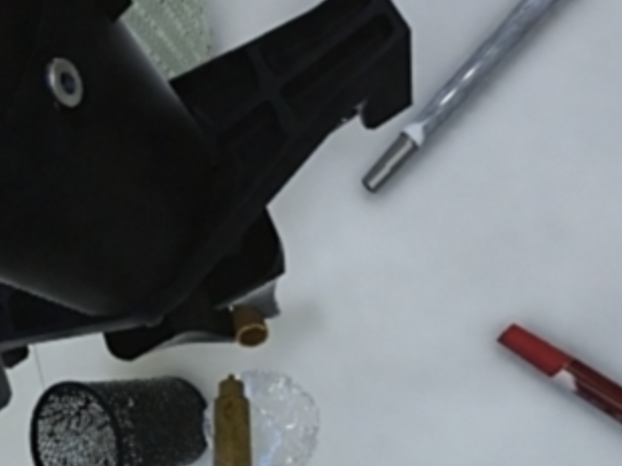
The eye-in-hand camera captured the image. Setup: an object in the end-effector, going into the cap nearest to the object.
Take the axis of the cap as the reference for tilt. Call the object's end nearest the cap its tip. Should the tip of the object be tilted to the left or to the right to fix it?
The tip should be tilted to the left.
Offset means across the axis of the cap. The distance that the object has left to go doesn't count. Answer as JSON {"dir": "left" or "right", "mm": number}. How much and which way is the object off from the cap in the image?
{"dir": "left", "mm": 12.0}
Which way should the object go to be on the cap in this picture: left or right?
right
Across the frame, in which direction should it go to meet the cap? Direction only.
right
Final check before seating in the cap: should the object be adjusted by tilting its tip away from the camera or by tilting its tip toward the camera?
It should be adjusted by tilting its tip 3° away from the camera.
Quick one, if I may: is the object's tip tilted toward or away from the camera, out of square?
Toward
